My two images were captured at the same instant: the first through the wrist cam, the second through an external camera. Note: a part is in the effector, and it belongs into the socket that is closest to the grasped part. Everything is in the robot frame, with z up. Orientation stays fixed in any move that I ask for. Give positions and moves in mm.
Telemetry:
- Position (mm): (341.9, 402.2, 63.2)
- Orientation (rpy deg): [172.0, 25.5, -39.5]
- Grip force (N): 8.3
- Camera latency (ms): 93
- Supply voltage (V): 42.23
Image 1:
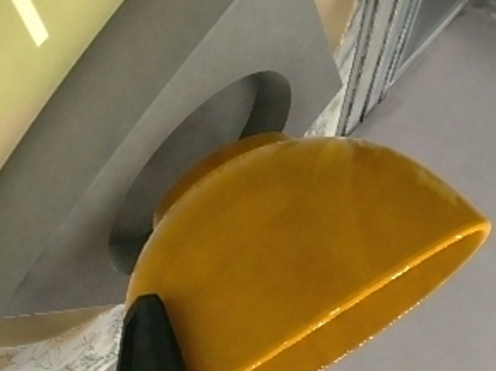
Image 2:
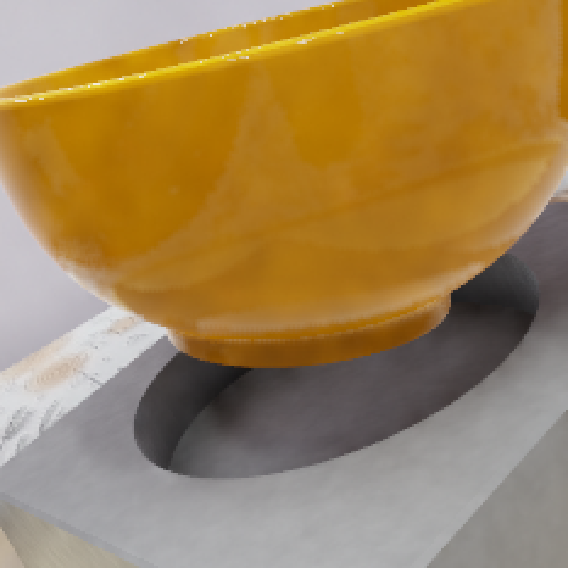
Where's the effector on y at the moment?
402.2 mm
